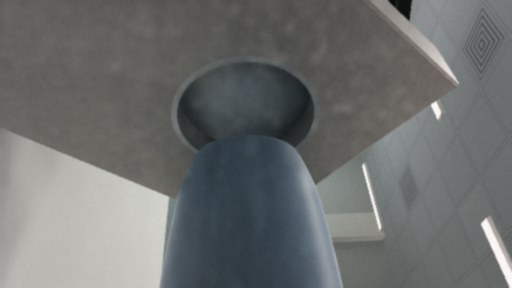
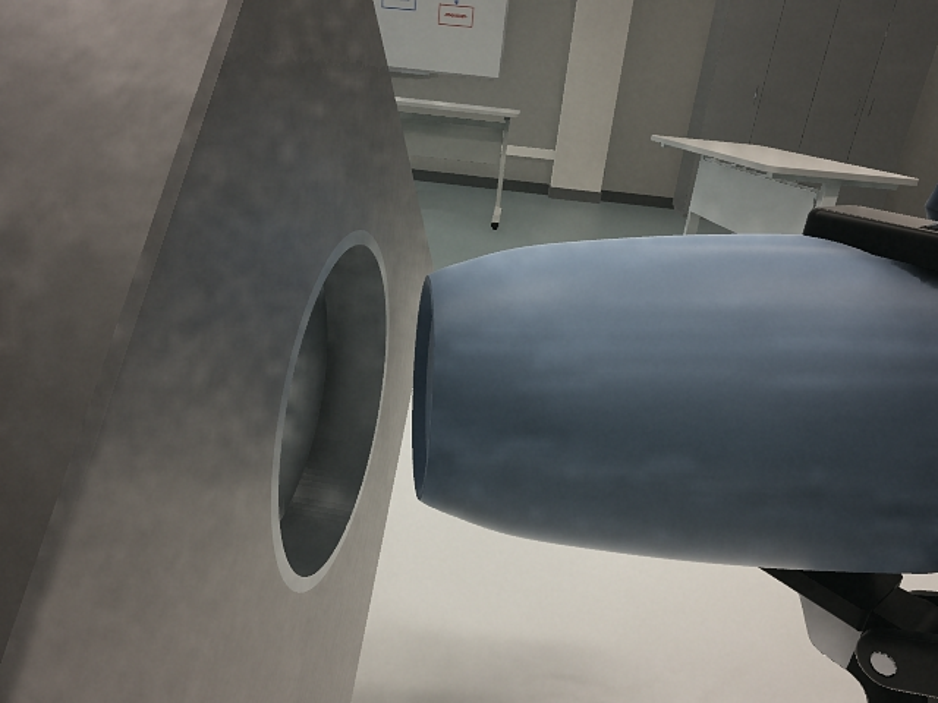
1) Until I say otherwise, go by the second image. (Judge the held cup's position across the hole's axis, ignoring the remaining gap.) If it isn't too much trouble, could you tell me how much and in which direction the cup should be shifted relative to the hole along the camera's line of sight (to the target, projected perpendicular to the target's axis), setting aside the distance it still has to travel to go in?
12.7 mm toward the camera
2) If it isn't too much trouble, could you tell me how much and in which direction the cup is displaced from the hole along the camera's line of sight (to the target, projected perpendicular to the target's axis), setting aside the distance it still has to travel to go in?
12.7 mm away from the camera
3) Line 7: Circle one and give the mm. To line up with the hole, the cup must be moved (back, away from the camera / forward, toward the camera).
Forward, toward the camera, 12.7 mm
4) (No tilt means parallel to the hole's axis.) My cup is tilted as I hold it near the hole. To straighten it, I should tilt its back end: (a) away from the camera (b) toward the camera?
b
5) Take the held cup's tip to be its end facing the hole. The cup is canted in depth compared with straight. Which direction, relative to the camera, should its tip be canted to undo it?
Away from the camera
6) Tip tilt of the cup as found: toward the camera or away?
As found, the tip is tilted 14° toward the camera.
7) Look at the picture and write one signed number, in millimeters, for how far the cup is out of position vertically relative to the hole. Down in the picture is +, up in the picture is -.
-6.4 mm
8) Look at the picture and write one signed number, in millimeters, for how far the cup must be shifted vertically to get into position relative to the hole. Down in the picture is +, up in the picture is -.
+6.4 mm
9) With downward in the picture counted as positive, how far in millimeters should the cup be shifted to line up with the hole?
+6.4 mm
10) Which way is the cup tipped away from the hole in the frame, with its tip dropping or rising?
dropping
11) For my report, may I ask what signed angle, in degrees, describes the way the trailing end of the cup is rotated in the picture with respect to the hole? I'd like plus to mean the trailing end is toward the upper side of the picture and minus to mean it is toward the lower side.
+7°
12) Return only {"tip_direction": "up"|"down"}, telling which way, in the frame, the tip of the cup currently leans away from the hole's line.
{"tip_direction": "down"}
